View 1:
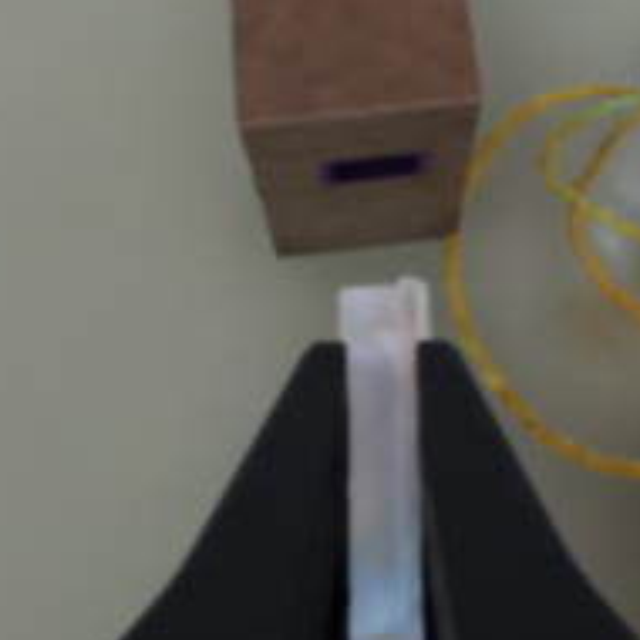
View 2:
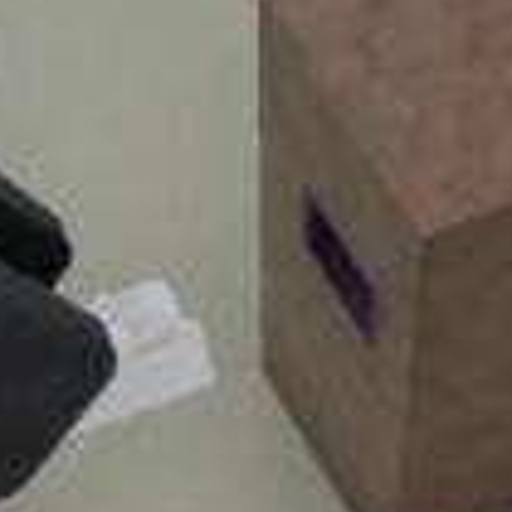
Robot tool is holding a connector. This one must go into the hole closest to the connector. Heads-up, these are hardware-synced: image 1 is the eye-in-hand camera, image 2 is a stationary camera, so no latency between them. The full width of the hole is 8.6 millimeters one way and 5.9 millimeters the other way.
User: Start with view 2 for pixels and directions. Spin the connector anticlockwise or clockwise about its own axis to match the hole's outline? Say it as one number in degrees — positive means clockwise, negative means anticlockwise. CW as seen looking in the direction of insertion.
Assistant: 18
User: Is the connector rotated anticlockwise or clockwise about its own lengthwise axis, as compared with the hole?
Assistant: Anticlockwise
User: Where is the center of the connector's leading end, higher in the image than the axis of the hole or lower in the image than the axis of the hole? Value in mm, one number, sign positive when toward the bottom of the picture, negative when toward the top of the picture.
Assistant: 0
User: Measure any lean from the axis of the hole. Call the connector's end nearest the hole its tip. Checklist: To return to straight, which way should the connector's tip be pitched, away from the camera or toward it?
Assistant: The tip should be pitched 6° away from the camera.
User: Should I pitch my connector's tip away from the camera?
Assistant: Yes.
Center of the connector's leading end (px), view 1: [382, 282]
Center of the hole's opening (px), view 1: [375, 168]
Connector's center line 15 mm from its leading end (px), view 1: [385, 467]
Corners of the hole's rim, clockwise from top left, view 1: [329, 163], [419, 153], [418, 173], [332, 183]
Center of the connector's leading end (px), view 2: [192, 324]
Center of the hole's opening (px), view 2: [339, 268]
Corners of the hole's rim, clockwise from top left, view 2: [309, 194], [372, 289], [369, 340], [308, 247]
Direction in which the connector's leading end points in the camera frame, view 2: [0.93, -0.35, 0.10]
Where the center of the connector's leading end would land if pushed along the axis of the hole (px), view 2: [336, 264]
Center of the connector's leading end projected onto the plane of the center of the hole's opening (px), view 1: [370, 169]
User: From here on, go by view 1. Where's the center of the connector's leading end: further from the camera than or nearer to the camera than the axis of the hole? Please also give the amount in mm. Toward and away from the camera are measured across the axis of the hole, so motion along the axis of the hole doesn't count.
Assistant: 0 mm
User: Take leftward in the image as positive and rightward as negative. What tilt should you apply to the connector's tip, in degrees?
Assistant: 5°
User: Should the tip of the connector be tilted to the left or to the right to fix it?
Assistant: The tip should be tilted to the left.
